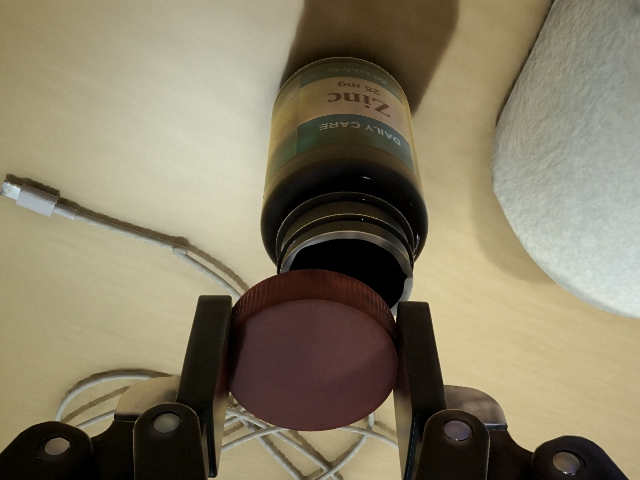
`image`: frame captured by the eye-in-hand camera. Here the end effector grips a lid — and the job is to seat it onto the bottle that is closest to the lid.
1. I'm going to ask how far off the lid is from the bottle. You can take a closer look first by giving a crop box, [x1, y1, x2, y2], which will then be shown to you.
[160, 130, 510, 480]
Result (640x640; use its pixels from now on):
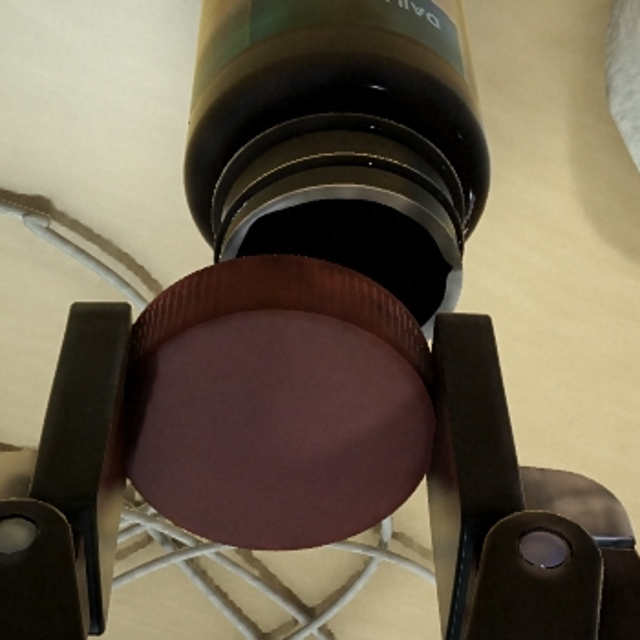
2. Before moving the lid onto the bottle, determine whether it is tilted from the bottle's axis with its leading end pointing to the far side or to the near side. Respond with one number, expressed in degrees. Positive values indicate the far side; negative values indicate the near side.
6
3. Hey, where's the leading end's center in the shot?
[276, 382]
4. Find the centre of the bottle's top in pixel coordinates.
[339, 284]
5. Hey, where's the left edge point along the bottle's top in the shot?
[215, 284]
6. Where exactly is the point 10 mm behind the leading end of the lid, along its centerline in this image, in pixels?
[275, 434]
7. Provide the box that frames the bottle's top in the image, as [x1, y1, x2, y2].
[217, 187, 462, 370]
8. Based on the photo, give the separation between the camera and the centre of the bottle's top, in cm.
19.8 cm
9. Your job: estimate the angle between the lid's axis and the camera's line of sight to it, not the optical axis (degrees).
40°
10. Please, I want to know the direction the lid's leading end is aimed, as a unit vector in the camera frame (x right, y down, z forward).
[0.00, -0.54, 0.84]
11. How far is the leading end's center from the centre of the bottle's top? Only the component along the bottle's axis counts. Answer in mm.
19.3 mm
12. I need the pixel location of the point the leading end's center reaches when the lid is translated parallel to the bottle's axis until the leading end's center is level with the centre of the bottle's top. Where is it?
[278, 282]
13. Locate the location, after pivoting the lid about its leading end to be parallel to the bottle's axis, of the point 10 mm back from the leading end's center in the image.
[275, 440]
